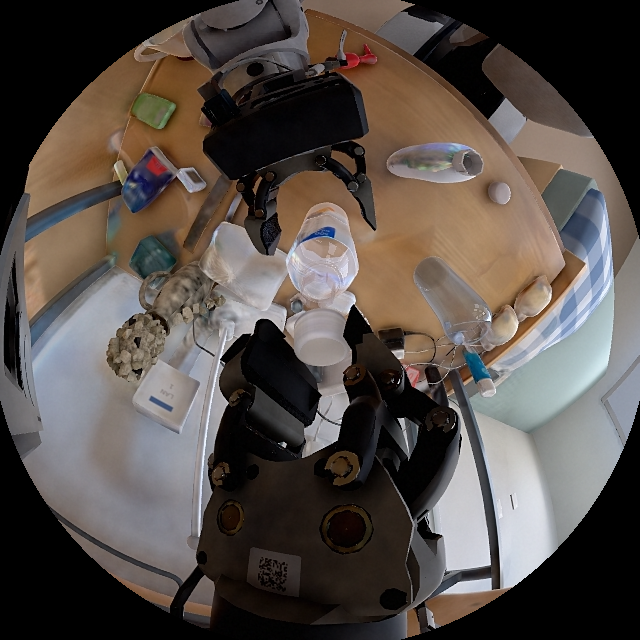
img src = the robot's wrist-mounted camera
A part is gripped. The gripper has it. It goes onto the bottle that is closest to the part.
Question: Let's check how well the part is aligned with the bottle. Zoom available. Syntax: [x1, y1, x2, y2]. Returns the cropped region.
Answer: [260, 250, 390, 380]
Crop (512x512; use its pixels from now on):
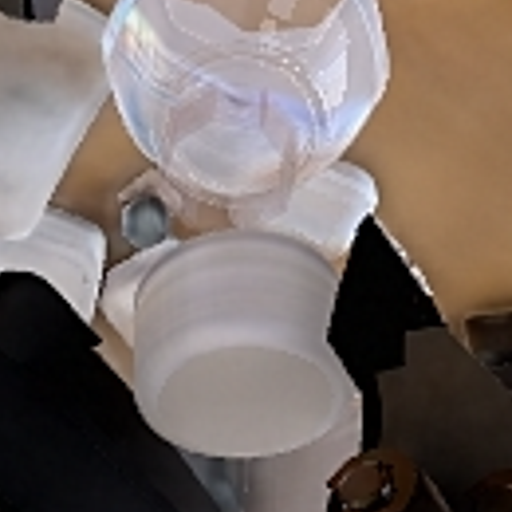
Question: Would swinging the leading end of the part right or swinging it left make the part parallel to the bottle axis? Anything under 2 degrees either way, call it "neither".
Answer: right
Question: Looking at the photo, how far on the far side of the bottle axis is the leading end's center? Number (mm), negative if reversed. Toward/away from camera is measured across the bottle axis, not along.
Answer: 2
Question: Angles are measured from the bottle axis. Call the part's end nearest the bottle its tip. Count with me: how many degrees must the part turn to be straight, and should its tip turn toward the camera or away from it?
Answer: 8 degrees, away from the camera.
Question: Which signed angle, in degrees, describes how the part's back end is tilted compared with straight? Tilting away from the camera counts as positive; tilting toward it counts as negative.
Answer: +8°
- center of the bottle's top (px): (225, 178)
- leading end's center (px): (239, 304)
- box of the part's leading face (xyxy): [134, 227, 343, 370]
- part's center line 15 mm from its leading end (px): (244, 388)
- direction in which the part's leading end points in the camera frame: [-0.05, -0.71, 0.70]
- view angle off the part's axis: 47 degrees
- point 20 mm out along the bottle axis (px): (217, 247)
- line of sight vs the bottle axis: 31 degrees
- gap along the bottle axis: 31 mm
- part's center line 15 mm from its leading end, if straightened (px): (233, 378)
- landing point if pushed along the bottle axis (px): (247, 191)
